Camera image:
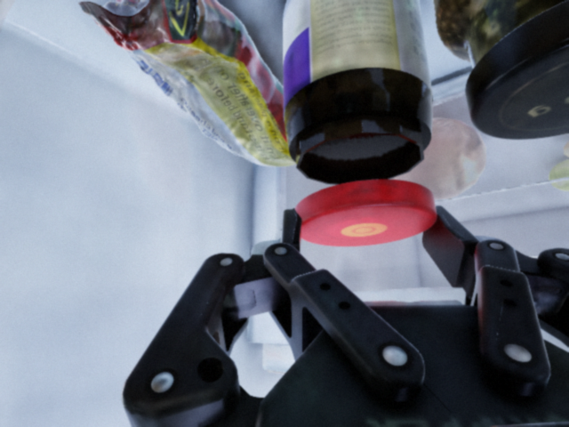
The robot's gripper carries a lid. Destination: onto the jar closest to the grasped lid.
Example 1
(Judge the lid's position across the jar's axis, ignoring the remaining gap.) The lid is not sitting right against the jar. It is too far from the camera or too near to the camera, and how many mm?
Too far from the camera, by 11.1 mm.

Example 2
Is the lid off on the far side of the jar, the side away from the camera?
Yes

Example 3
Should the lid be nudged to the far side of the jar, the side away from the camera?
No

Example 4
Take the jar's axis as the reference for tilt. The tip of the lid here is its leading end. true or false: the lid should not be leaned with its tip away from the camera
true

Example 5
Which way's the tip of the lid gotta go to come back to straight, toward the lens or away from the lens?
Toward

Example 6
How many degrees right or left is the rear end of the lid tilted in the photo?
2° right.

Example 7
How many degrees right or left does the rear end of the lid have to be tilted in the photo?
2° left.
